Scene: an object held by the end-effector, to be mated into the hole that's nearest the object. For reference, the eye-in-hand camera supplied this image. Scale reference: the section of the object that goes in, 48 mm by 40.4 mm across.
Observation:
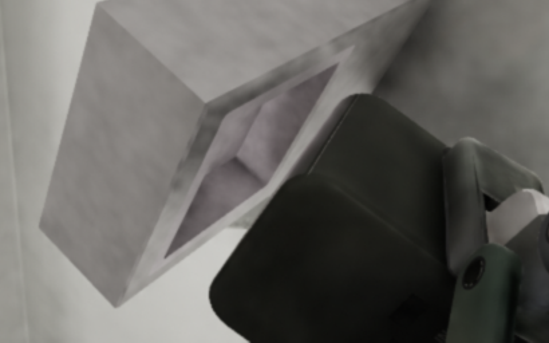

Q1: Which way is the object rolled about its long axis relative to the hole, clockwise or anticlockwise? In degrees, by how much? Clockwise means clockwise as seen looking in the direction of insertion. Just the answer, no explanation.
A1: 8 degrees clockwise
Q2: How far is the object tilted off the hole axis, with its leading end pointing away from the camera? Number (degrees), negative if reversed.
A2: -12
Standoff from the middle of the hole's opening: 11 mm
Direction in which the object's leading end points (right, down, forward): [-0.81, -0.59, -0.02]
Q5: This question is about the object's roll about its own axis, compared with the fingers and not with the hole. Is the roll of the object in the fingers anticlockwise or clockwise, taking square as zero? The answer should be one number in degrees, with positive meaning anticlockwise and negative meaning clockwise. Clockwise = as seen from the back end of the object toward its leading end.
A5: 1
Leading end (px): [278, 185]
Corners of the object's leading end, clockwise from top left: [348, 88], [291, 171], [201, 292], [269, 195]
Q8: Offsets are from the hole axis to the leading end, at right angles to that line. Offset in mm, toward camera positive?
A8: 9 mm
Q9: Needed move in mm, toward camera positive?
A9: -9 mm
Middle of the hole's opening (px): [252, 160]
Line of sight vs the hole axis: 75 degrees
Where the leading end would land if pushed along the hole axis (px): [243, 153]
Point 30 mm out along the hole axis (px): [343, 244]
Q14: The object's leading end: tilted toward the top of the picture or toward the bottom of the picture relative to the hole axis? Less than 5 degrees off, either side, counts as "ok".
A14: Down
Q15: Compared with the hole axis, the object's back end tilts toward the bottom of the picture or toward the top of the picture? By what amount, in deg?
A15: 7 degrees up
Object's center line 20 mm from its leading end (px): [350, 237]
